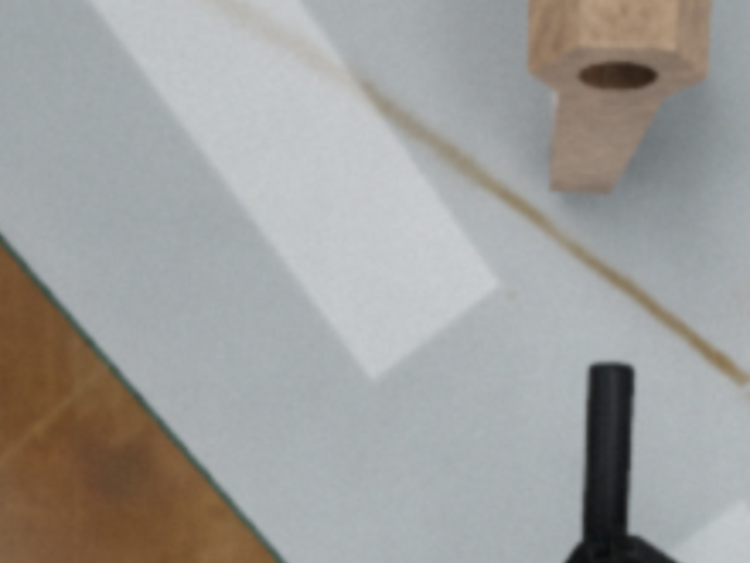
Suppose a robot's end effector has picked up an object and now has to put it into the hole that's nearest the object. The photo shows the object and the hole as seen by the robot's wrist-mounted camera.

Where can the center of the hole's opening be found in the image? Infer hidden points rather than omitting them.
(617, 76)

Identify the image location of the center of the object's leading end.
(611, 363)

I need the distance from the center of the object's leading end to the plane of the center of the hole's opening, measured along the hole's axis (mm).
33.3 mm

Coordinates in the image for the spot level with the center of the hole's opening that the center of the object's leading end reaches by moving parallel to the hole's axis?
(622, 69)

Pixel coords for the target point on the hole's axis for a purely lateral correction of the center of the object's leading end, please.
(606, 364)

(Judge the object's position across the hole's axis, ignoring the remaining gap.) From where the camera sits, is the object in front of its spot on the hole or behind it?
in front

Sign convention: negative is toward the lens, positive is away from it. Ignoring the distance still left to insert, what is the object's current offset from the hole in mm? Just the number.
-2.4
